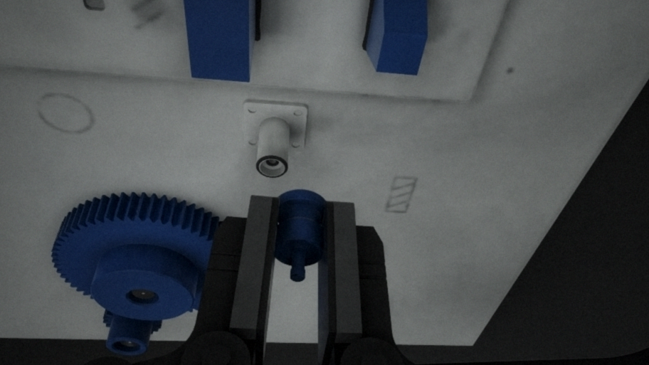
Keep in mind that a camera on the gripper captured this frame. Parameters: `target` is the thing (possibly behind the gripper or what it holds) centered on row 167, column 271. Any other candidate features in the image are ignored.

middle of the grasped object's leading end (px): [301, 205]
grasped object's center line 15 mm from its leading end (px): [298, 254]
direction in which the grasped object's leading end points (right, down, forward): [-0.03, -0.77, 0.63]
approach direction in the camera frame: [-0.05, -0.76, 0.65]
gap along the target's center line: 11.2 mm
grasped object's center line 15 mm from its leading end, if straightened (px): [299, 254]
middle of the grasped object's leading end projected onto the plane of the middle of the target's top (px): [301, 173]
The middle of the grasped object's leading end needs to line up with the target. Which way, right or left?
left
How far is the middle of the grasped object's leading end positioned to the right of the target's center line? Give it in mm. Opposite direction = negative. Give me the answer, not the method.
+8.0
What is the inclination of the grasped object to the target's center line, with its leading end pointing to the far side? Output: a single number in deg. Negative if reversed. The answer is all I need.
-1
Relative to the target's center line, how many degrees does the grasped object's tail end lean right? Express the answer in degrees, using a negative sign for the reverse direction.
-1
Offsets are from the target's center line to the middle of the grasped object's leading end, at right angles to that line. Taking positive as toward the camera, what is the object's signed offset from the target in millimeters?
-1.4 mm
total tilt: 1°
